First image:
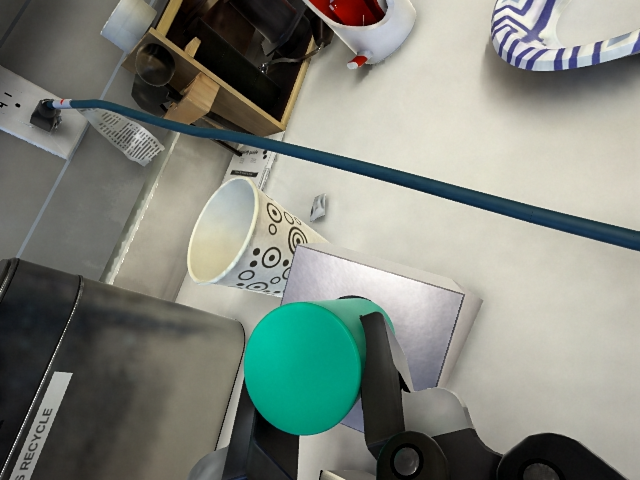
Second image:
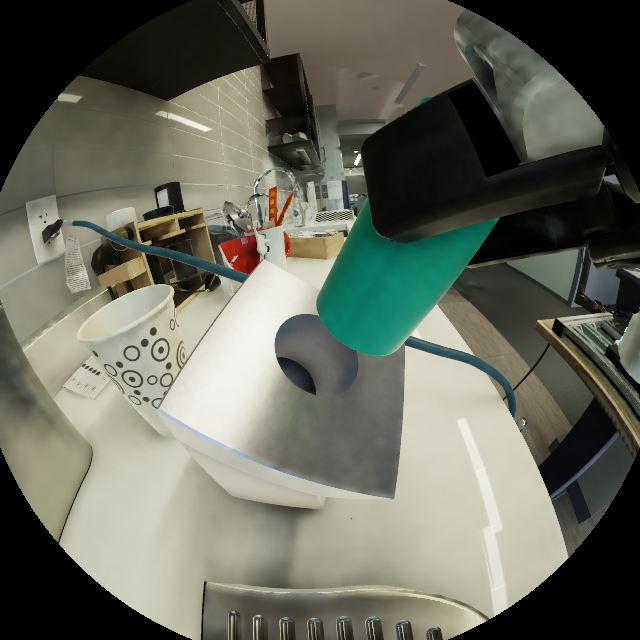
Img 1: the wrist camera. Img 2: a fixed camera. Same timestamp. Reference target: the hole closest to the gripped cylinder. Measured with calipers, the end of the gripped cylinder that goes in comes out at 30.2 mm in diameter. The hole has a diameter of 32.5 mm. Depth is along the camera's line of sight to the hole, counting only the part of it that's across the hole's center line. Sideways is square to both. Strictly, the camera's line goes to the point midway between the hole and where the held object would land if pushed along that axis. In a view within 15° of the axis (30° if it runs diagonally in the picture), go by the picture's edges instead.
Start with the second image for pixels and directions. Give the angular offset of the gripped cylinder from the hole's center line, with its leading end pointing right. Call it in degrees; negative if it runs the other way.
9

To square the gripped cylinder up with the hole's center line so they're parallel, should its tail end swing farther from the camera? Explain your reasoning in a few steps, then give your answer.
If it were straight, the gripped cylinder would be seen about 53° from end-on
It's seen about 57° from end-on
Its tail end leans 57 - 53 = 4° farther from the camera, so its leading end points closer to the camera
Answer: no

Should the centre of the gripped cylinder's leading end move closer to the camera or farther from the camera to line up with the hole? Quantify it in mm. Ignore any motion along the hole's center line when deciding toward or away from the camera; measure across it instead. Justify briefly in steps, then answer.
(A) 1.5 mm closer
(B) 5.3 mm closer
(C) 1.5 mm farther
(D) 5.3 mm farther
The second image: leading end at (360, 318), hole at (319, 351)
The first image: leading end at (357, 337), hole at (353, 331)
Let g be the gap along the axis, d the offset away from the second image's camera, and s the offset to the right in the second image
s ≈ 2.0 mm
In the second image it looks 16.2 mm out along the axis: 0.64 g + 0.77 d - 0.01 s = 16.2
In the first image it looks 0.7 mm out along the axis: 0.29 g - 0.95 d + 0.09 s = 0.7
Solving: g = 19.0 mm, d = 5.3 mm
Answer: B

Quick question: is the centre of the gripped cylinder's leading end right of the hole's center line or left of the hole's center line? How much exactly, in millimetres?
right, 2.0 mm

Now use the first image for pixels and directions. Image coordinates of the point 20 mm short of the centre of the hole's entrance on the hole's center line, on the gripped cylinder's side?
(344, 344)

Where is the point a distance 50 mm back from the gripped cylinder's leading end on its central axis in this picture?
(311, 358)

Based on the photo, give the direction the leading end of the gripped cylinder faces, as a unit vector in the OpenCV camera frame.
[0.33, 0.14, 0.93]

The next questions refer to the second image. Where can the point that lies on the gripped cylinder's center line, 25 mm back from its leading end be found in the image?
(403, 250)

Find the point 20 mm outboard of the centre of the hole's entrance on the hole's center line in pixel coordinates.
(350, 319)

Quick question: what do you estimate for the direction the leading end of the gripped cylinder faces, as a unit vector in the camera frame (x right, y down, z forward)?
[-0.36, 0.69, 0.63]

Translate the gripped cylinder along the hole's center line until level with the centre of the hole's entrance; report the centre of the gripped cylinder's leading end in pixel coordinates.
(331, 347)

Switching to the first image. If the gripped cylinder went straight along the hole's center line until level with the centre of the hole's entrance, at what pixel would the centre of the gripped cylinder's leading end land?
(363, 325)
